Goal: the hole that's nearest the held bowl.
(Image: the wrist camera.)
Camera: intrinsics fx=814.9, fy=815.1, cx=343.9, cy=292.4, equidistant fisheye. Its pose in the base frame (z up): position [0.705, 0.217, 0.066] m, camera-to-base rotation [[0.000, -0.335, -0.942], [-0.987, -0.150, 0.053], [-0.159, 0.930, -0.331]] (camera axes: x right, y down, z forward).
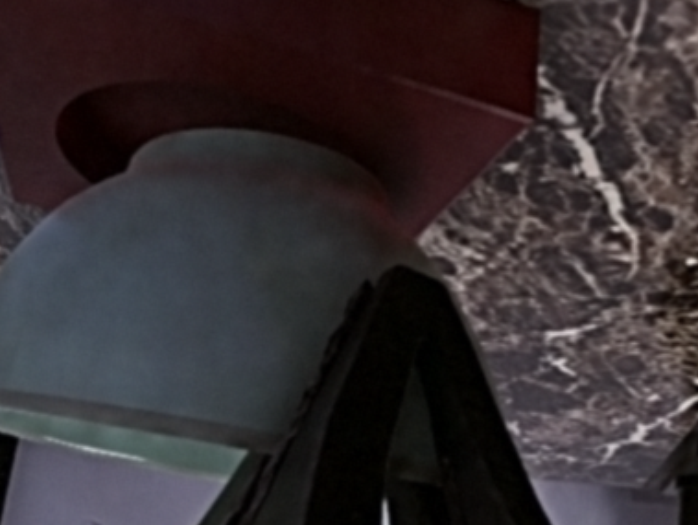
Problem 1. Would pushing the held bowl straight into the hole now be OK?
Not yet. Tilt the held bowl's rear end 3.2° to the left and 2.6° toward the viewer, pivoting on its leading end. Shift the held bowl 10.6 mm to the left and 5.0 mm away from the viewer. Then push it straight in.
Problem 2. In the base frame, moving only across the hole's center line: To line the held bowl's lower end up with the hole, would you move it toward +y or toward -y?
+y
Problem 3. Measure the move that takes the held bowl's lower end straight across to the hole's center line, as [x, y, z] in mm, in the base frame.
[-2.5, 11.4, 0.0]
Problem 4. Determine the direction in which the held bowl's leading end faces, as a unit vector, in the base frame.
[0.06, 0.04, -1.00]
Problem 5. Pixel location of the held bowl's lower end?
(258, 186)
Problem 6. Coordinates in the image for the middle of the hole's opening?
(213, 173)
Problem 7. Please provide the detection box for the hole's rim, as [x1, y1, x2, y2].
[55, 80, 377, 240]
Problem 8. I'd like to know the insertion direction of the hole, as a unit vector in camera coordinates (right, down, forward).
[0.16, -0.93, 0.33]
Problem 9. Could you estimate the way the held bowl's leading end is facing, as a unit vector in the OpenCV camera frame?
[0.12, -0.95, 0.28]
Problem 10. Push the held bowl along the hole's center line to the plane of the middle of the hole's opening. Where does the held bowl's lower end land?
(261, 174)
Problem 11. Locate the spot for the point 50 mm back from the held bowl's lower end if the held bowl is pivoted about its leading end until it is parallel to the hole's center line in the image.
(210, 405)
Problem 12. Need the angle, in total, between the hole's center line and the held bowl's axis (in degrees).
4.1°
